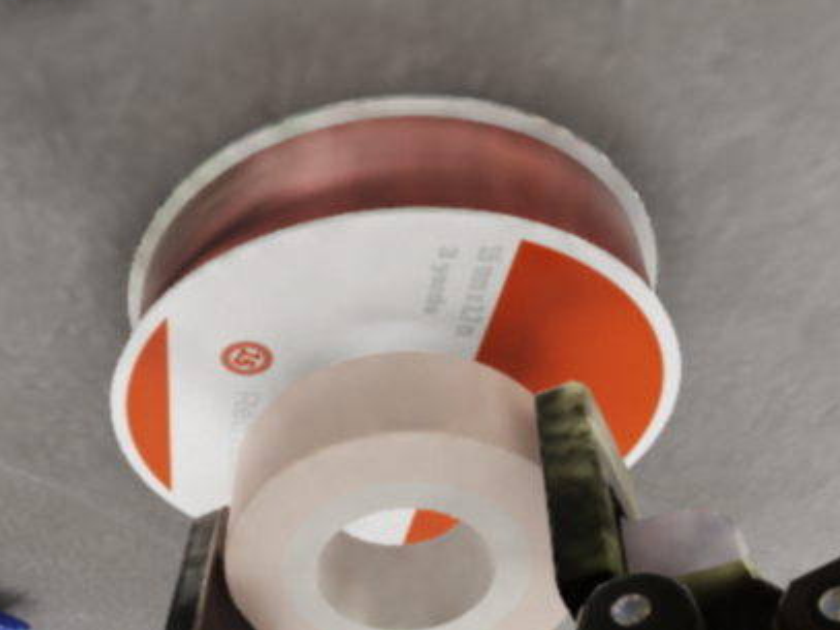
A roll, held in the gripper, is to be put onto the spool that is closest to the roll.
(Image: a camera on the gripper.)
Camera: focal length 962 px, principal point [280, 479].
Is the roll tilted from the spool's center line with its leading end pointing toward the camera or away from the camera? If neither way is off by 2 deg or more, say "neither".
away
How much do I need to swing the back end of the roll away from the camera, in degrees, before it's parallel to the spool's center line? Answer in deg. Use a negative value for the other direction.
17
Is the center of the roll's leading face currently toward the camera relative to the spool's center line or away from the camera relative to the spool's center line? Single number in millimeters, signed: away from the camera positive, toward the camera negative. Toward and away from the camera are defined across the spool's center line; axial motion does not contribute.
-8.8
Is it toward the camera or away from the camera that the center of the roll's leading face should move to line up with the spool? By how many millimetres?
away, 8.8 mm
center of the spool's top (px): [388, 426]
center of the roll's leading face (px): [398, 486]
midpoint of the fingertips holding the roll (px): [398, 487]
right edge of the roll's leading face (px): [567, 474]
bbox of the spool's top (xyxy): [110, 214, 681, 555]
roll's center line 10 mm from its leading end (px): [401, 530]
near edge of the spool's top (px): [373, 216]
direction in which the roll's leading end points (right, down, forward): [0.04, -0.66, 0.75]
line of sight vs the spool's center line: 55 deg
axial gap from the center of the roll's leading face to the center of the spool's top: 18.2 mm
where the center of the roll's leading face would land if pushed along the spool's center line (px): [391, 396]
